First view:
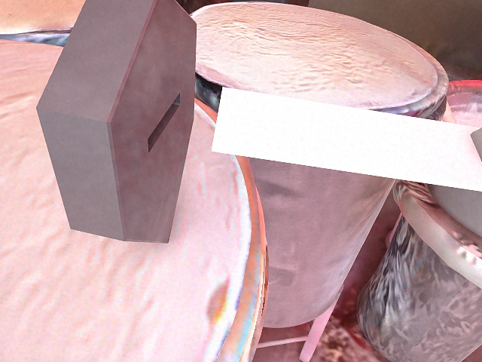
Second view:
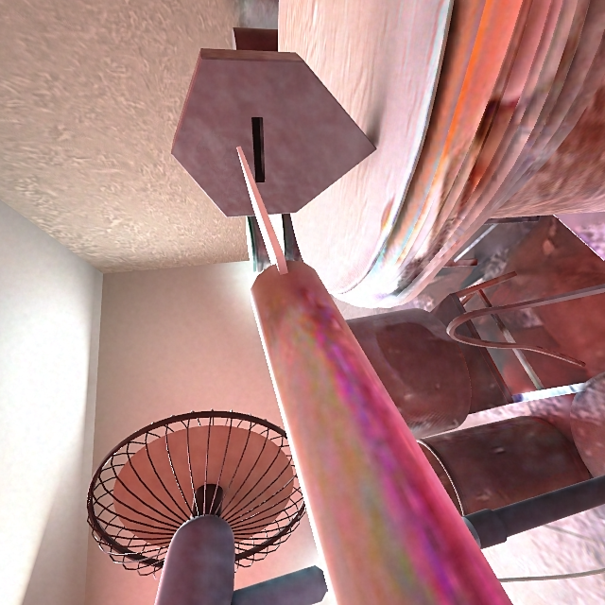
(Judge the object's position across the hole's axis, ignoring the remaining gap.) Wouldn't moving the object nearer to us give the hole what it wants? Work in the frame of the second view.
Yes

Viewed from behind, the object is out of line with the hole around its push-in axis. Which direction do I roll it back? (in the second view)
Clockwise

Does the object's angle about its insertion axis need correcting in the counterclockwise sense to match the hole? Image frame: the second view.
No.

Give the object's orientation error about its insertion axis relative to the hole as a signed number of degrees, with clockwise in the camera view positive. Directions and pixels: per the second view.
-10°

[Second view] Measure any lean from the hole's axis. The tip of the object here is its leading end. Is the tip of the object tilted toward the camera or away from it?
away

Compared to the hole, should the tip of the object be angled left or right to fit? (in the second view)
Right.

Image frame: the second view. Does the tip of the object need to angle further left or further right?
Further right

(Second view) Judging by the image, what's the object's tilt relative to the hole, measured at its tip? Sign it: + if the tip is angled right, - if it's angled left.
-4°

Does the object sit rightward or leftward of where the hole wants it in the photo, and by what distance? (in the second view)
Leftward, 9 mm
